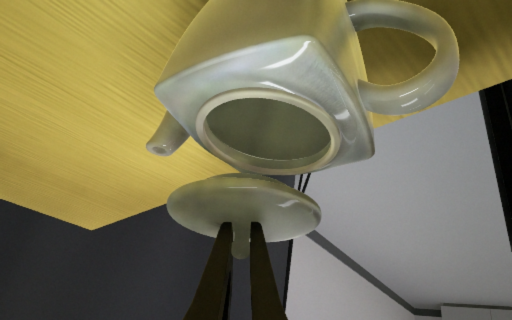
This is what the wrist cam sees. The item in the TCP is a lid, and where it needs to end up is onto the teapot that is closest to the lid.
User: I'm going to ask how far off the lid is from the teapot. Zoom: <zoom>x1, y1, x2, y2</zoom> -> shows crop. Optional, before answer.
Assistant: <zoom>150, 50, 420, 320</zoom>
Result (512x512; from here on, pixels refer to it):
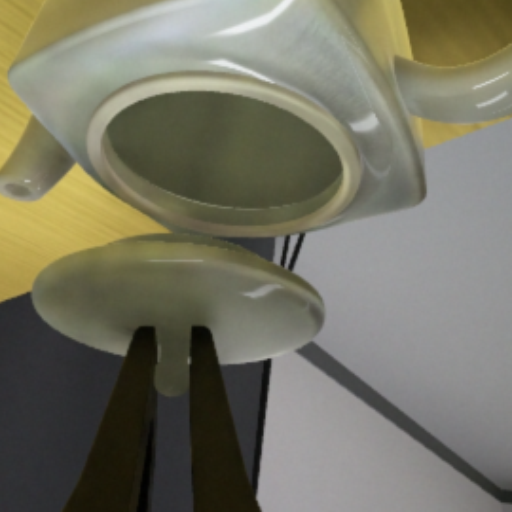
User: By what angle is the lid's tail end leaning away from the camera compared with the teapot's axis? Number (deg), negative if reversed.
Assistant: -1
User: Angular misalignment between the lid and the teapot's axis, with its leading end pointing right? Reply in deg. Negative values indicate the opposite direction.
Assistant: -5
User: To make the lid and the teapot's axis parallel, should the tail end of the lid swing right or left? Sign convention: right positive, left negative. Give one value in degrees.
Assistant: -5
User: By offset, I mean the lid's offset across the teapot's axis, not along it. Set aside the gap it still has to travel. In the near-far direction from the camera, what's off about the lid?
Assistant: It's too far from the camera.
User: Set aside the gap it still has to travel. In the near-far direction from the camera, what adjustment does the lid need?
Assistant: Move it nearer the camera.
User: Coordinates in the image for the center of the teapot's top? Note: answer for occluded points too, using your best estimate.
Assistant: (220, 172)
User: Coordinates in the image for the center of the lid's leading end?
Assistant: (181, 276)
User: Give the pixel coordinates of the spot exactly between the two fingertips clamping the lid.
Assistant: (174, 338)
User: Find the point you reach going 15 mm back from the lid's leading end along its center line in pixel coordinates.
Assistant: (175, 348)
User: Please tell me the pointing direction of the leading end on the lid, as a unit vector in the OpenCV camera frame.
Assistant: [0.07, -0.86, 0.50]
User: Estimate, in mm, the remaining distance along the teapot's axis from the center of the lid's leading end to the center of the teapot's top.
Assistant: 9 mm
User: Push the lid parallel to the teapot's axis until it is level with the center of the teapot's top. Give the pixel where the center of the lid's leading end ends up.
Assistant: (189, 237)
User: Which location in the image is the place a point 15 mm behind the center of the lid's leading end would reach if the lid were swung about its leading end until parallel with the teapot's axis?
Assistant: (167, 347)
